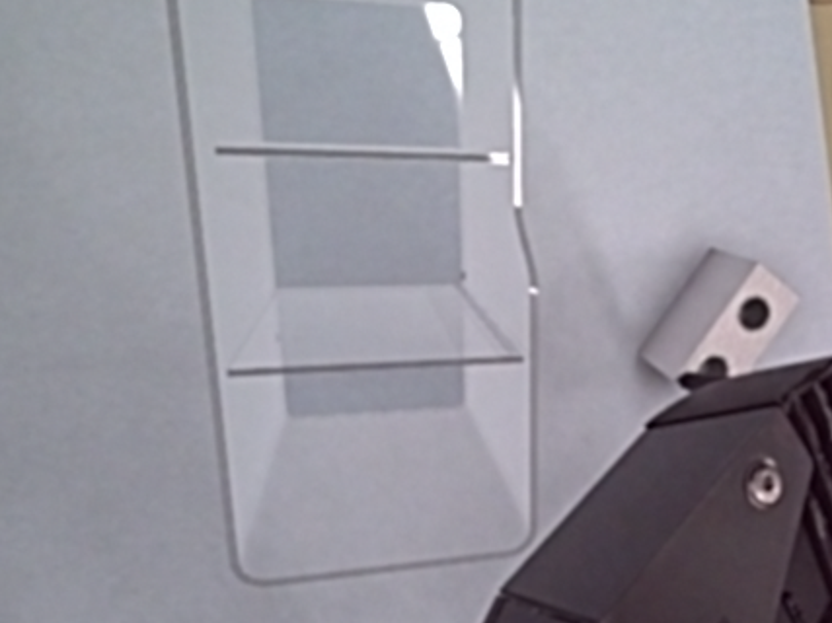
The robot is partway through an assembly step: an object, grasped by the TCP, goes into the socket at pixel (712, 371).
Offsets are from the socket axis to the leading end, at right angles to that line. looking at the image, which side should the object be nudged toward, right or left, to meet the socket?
right

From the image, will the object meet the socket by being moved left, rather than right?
No

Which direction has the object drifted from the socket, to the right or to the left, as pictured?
It has drifted to the left.

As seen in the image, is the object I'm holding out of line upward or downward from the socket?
downward

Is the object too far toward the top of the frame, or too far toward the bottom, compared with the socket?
Too far toward the bottom

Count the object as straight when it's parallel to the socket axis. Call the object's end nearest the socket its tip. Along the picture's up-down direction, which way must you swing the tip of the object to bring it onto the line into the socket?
Upward

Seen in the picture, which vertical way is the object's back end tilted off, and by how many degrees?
Up, 12°

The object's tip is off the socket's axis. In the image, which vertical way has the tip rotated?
Down
